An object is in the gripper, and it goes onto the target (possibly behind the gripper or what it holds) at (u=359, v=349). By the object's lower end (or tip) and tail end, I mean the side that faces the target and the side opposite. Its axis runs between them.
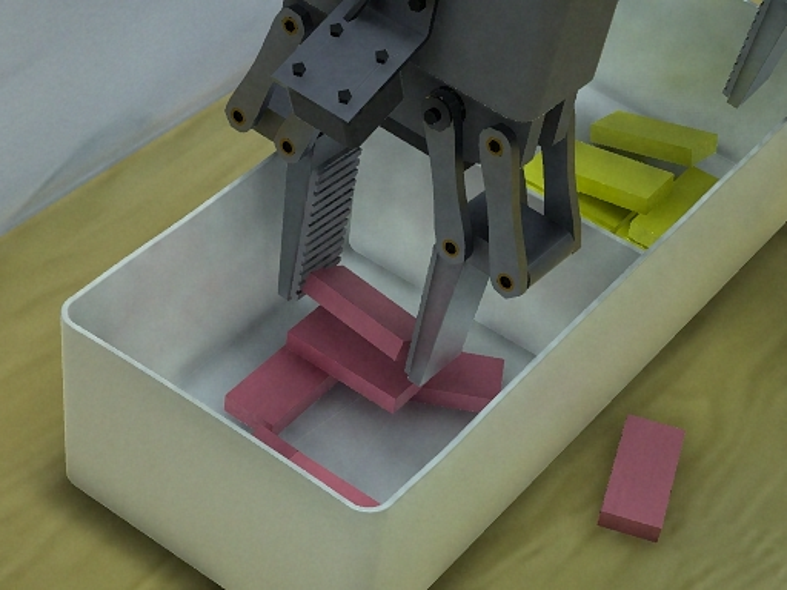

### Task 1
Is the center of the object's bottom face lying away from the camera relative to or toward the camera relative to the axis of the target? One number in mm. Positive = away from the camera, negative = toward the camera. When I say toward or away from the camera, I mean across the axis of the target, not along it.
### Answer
0
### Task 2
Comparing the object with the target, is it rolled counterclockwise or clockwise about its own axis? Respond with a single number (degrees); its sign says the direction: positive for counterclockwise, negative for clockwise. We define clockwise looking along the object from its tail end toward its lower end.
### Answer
-9
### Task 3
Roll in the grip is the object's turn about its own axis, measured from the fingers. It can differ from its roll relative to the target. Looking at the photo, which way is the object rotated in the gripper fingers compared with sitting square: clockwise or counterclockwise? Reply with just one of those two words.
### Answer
clockwise
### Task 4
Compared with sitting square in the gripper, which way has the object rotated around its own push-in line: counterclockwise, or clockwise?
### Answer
It has rotated clockwise, by 8 degrees.
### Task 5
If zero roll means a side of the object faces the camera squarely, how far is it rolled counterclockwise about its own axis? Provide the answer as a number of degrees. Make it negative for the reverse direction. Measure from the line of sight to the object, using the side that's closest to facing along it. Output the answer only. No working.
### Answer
-32
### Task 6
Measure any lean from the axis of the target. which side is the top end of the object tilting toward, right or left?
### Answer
right
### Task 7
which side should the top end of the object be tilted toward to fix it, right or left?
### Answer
left
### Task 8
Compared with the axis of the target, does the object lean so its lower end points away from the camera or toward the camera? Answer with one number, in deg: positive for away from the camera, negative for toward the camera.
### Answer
-21
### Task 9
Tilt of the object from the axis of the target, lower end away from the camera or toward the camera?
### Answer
toward
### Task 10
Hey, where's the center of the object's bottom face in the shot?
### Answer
(364, 321)
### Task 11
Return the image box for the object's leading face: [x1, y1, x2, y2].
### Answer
[297, 283, 432, 361]
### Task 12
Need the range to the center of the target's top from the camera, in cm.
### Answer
62.4 cm
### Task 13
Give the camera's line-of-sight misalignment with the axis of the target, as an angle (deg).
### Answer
45°
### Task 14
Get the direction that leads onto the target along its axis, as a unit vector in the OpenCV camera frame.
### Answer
[-0.11, 0.72, 0.68]
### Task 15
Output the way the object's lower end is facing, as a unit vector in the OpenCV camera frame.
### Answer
[-0.37, 0.86, 0.36]
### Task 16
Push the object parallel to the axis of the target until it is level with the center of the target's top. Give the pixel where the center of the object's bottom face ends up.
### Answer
(360, 349)
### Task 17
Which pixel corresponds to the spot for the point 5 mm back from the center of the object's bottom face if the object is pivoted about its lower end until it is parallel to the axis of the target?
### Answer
(365, 310)
